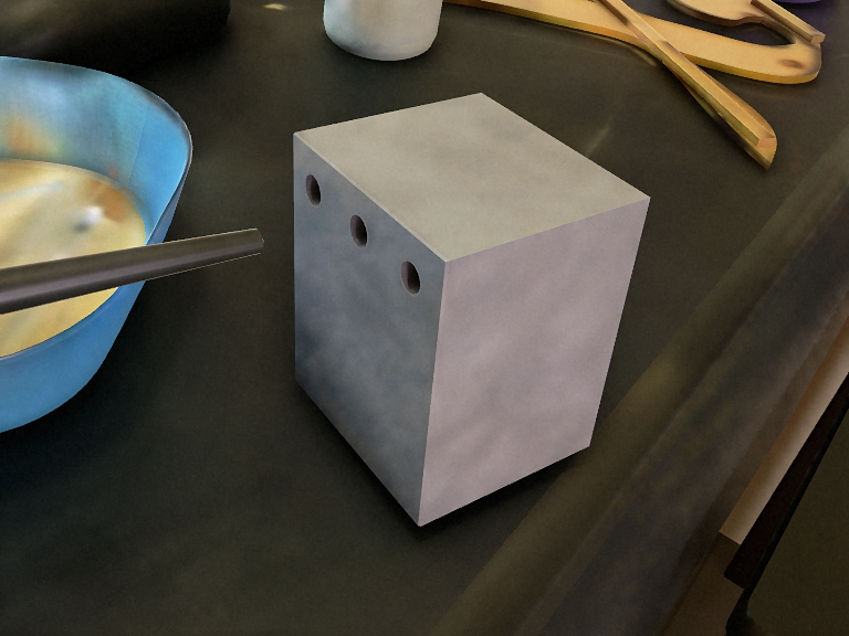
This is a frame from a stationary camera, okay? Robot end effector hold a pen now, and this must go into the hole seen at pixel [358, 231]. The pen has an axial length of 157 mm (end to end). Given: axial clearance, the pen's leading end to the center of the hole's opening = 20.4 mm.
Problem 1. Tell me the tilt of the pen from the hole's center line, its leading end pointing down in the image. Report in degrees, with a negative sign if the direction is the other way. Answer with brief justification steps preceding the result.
Leading end at x=263, y=239
30 mm back along its center line: x=70, y=277
If it were straight, that would be at x=71, y=291
The difference has a component of 13.6 px up in the image
At about 7.14 px/mm, that's 13.6 / 7.14 = 1.9 mm
Its tail end leans asin(1.9 / 30) = 4° that way, so its leading end points down in the image
Answer: 4

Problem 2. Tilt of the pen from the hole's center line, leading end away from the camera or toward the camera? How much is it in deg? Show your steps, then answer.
If it were straight, the pen would be seen about 68° from end-on
It's seen about 65° from end-on
Its tail end leans 68 - 65 = 3° toward the camera, so its leading end points away from the camera
Answer: Away, 3°

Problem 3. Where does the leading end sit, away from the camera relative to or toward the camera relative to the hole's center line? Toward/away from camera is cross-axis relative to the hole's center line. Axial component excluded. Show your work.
Leading end at x=263, y=239, hole at x=358, y=231
Gap along the axis ≈ 20.4 mm
Pushed straight in, it lands at x=373, y=210
Its miss has a component of 19.7 px toward the camera
Scale that way ≈ 2.71 px/mm
Offset = 19.7 / 2.71 = 7.3 mm
Answer: Toward

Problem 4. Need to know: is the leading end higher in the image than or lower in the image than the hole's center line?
Higher

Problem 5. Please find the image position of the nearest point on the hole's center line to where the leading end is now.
x=252, y=261
